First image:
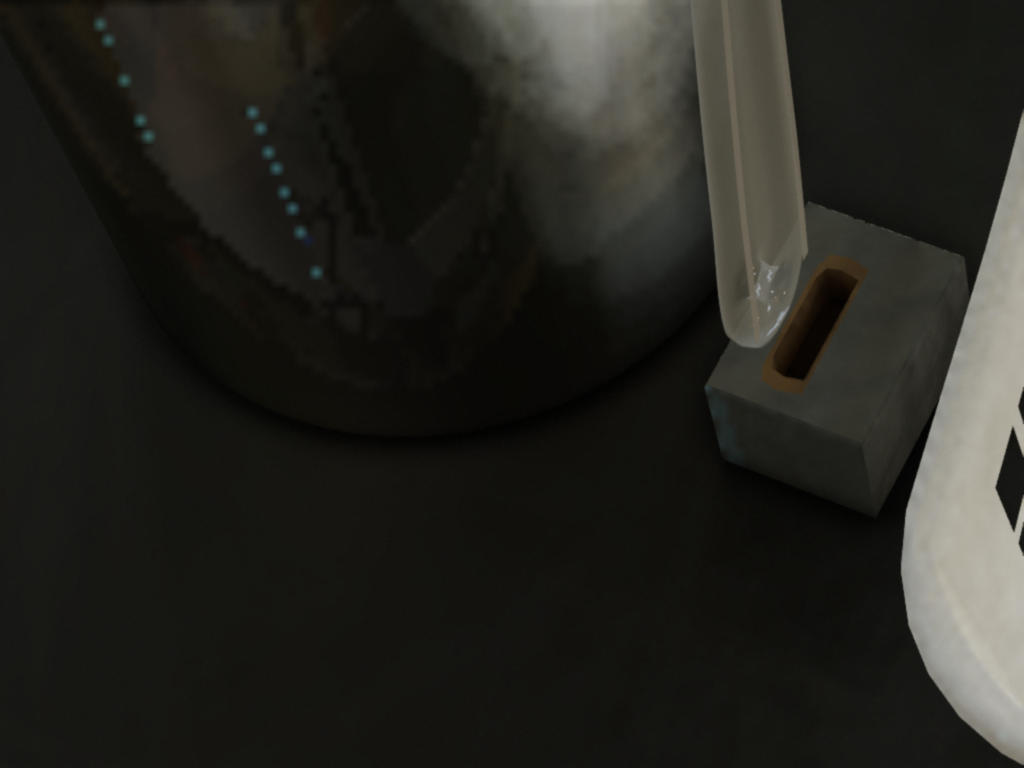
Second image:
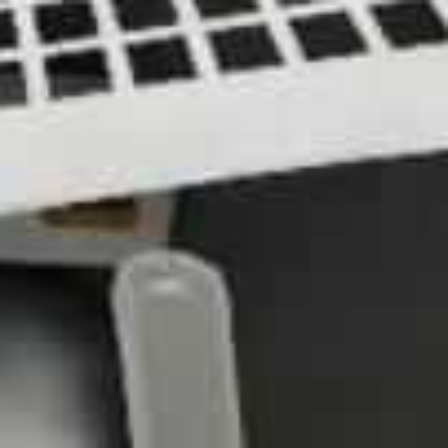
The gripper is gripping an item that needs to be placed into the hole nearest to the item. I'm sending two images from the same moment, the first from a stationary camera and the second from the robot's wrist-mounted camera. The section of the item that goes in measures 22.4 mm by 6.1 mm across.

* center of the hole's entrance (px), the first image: (813, 323)
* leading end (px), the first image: (768, 323)
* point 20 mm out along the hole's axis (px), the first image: (801, 264)
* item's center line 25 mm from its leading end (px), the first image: (759, 237)
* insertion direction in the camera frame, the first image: [0.17, 0.49, 0.85]
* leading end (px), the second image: (164, 259)
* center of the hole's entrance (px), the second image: (90, 213)
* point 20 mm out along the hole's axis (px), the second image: (100, 255)
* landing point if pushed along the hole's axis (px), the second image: (150, 212)
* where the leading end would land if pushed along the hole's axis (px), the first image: (782, 387)
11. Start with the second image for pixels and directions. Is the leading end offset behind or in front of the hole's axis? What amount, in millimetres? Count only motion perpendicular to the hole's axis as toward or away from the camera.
5 mm behind
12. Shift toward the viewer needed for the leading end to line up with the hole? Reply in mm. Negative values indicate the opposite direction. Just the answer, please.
+5
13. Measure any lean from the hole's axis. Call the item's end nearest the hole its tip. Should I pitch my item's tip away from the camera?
No.
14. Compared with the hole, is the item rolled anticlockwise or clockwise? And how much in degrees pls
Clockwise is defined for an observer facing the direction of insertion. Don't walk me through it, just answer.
2° anticlockwise
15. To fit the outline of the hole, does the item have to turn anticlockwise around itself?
no
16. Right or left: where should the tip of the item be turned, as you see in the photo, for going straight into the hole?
left
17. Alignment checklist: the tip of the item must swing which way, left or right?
left
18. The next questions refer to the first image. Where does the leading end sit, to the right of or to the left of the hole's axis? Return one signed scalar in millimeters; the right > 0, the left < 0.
-8
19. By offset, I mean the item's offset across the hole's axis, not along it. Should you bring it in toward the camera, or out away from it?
Out away from it
